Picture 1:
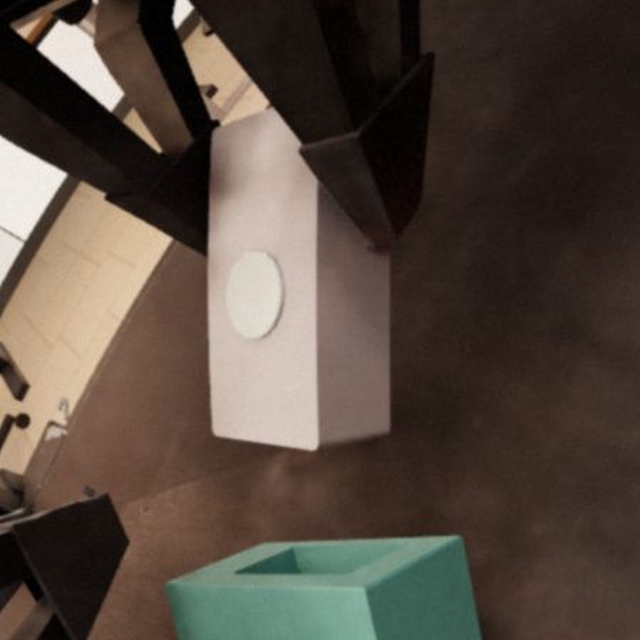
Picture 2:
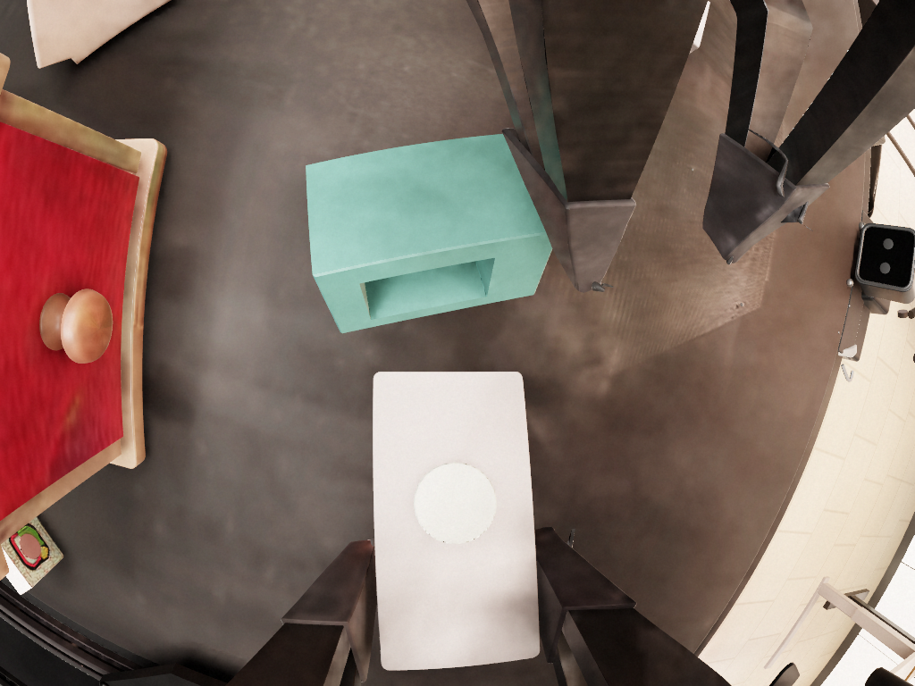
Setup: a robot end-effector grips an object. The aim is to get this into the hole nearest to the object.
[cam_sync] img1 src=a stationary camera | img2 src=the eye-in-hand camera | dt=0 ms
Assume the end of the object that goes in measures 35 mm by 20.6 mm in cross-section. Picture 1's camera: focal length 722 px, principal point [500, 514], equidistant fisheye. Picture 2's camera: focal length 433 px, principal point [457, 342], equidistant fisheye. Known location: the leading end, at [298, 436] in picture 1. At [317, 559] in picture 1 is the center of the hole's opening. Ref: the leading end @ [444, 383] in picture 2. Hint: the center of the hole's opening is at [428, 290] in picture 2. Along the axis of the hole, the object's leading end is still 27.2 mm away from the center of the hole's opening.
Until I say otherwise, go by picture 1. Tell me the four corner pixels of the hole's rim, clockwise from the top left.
[230, 573], [293, 546], [409, 543], [347, 574]

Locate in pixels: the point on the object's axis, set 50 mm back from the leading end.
[296, 200]

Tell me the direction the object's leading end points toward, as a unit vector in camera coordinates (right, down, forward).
[-0.02, 0.96, 0.27]

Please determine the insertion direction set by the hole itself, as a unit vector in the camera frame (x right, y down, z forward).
[0.16, 0.97, 0.20]

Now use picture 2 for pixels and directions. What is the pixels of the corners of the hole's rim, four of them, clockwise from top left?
[359, 283], [495, 257], [486, 296], [370, 319]

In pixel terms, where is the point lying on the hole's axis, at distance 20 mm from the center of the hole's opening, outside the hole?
[445, 356]

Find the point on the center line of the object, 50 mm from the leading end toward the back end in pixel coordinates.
[453, 584]

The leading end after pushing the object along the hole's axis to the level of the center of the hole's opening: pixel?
[422, 291]

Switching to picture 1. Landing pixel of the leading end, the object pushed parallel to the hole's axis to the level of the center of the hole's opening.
[323, 558]

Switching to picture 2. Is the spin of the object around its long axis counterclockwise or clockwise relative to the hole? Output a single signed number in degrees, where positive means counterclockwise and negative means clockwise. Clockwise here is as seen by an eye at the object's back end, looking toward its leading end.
-5

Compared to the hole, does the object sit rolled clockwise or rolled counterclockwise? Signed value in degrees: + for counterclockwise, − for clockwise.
-5

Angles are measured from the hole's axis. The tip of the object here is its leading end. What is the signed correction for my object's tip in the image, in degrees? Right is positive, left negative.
-11°

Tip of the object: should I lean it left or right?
Left.

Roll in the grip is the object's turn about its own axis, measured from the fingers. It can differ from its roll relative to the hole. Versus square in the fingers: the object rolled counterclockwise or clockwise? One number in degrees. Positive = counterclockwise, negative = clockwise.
-7

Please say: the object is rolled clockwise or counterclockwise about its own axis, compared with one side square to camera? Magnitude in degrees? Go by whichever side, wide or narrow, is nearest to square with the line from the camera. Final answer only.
clockwise, 7 deg

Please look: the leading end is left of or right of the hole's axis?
left

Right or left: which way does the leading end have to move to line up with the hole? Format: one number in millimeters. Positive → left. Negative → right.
-1.8
